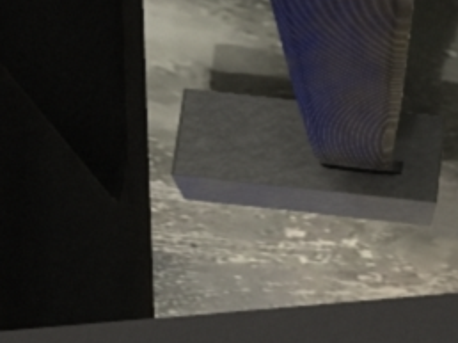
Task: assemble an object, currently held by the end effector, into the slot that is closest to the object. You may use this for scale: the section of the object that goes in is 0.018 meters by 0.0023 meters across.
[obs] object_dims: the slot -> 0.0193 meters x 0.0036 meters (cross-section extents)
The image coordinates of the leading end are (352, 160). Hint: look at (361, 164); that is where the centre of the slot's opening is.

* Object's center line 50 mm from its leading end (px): (347, 104)
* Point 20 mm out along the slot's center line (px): (361, 144)
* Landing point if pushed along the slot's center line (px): (352, 164)
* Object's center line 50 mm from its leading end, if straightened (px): (352, 102)
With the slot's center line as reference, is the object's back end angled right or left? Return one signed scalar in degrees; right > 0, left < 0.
-1
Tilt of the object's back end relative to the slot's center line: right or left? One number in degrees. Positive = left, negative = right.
1
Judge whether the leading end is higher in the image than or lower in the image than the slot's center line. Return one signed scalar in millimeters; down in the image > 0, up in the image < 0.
0
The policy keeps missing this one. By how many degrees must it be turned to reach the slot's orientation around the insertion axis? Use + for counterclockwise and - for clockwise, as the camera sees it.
3°
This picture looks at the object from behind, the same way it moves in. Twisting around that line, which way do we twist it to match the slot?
Counterclockwise.
